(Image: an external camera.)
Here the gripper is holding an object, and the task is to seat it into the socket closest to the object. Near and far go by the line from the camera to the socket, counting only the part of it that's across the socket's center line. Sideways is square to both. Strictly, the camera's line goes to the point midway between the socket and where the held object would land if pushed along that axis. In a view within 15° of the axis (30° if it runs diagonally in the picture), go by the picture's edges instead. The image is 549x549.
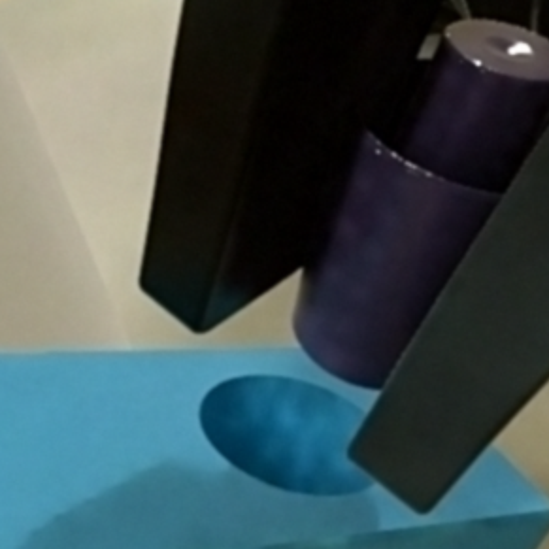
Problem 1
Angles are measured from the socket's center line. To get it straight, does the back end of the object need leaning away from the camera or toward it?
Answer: Away from the camera
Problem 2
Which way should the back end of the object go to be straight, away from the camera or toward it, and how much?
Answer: Away from the camera, 18 degrees.
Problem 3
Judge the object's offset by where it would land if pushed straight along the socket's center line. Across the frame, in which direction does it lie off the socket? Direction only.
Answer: right
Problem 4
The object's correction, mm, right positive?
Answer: -4 mm
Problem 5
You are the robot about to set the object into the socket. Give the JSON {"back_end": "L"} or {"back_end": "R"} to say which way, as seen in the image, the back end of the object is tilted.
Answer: {"back_end": "R"}
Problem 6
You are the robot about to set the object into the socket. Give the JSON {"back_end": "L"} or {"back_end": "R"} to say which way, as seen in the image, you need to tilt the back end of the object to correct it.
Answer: {"back_end": "L"}
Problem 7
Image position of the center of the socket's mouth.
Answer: [294, 428]
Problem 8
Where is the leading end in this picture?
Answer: [365, 332]
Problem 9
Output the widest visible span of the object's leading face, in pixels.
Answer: 159 px
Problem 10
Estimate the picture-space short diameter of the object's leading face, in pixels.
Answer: 106 px
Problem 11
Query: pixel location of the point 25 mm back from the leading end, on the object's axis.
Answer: [486, 93]
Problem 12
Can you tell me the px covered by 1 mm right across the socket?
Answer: 9.1
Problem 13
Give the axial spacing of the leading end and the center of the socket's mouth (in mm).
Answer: 13 mm
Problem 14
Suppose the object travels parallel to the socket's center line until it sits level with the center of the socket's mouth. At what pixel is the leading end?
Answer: [327, 434]
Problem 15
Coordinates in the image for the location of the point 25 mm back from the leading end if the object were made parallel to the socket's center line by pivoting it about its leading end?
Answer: [468, 59]
